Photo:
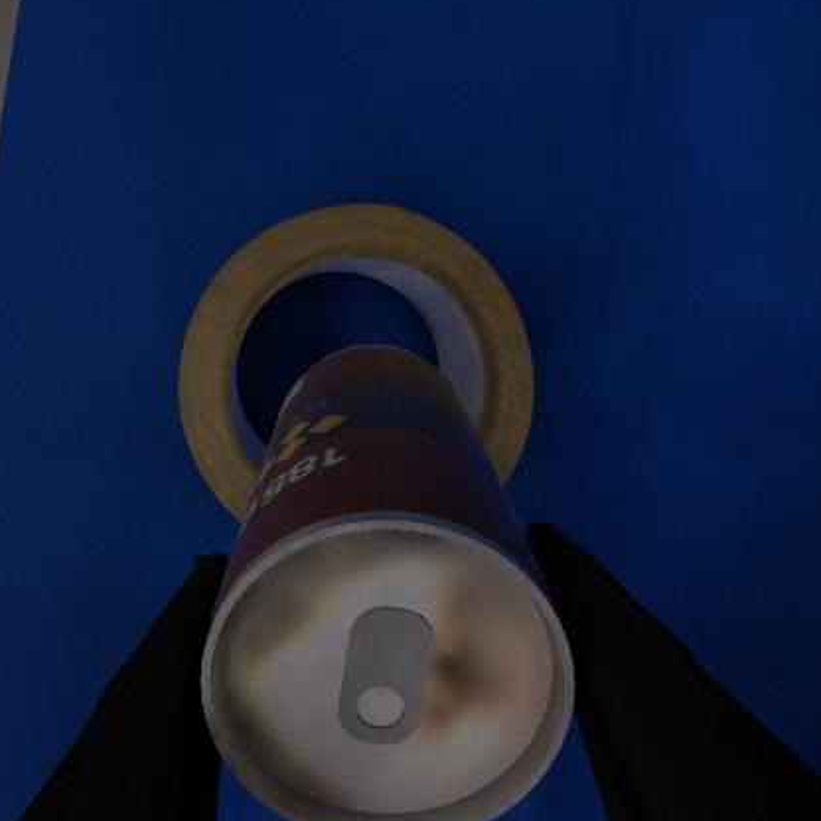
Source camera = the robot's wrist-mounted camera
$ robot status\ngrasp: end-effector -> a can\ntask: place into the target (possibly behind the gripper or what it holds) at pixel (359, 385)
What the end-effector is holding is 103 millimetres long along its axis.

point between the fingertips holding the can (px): [379, 564]
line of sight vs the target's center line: 10°
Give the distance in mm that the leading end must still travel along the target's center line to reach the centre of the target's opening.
Unclear from nearly end-on: roughly 0 to 22 mm. A look from the side would settle it.
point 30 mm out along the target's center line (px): [376, 394]
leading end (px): [373, 433]
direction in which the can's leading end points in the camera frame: [0.03, -0.21, 0.98]
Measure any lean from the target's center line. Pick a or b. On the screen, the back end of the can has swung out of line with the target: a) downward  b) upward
a
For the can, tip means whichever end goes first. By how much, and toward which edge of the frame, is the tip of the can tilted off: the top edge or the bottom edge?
11° toward the top edge
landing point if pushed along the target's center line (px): [364, 424]
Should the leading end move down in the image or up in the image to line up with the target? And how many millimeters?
up, 11.9 mm
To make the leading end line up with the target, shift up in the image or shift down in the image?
up
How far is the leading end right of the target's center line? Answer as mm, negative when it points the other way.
1.4
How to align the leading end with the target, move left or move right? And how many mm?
left, 1.4 mm
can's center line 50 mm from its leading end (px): [377, 516]
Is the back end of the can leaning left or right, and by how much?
Left, 8°
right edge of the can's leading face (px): [465, 436]
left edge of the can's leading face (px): [282, 430]
